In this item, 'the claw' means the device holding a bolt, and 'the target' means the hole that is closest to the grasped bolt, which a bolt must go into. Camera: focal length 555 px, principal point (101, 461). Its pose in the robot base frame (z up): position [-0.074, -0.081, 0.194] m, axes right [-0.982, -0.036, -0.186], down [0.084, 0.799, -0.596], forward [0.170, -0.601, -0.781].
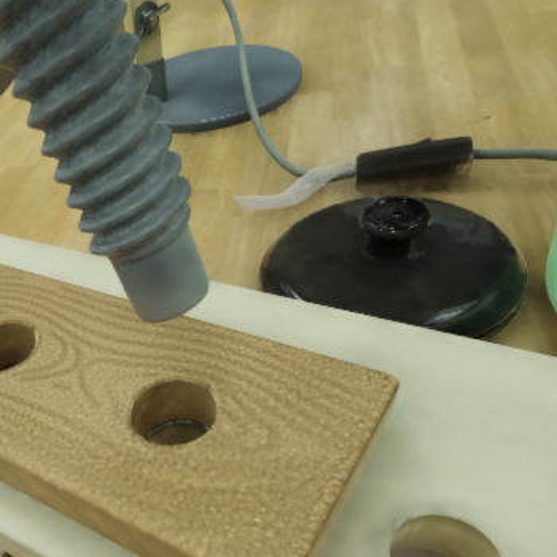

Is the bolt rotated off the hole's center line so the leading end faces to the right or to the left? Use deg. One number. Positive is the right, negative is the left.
15

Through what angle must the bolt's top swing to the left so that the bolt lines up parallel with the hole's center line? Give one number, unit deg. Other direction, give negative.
-15

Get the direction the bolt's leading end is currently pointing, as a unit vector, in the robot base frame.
[-0.27, 0.16, -0.95]

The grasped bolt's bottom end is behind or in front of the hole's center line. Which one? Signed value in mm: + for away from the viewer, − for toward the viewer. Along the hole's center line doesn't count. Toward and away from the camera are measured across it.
-7.3

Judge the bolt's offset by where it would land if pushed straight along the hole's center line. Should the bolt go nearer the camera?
No
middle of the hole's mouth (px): (173, 409)
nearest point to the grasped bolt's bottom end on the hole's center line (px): (154, 264)
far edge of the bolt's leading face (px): (172, 283)
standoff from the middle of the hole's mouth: 25.2 mm

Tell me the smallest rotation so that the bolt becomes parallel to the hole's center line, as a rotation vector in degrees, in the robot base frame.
[-10, -16, 0]

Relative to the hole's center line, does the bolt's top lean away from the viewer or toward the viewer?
away

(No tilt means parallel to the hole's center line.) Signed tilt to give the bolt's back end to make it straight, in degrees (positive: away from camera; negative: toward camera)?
-10°

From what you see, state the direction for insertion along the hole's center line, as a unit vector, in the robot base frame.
[0.00, 0.00, -1.00]

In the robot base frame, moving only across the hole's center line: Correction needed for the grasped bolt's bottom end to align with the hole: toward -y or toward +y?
-y

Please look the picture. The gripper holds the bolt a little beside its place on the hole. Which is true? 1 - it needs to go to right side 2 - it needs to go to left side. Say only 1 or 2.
2

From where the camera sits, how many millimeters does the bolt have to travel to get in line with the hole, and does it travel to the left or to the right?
1.6 mm, to the left
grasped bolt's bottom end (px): (173, 301)

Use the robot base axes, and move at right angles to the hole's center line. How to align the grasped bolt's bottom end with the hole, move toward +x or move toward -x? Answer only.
+x
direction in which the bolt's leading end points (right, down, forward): [0.44, 0.67, 0.60]
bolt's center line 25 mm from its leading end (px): (63, 40)
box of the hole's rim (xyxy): [130, 378, 217, 443]
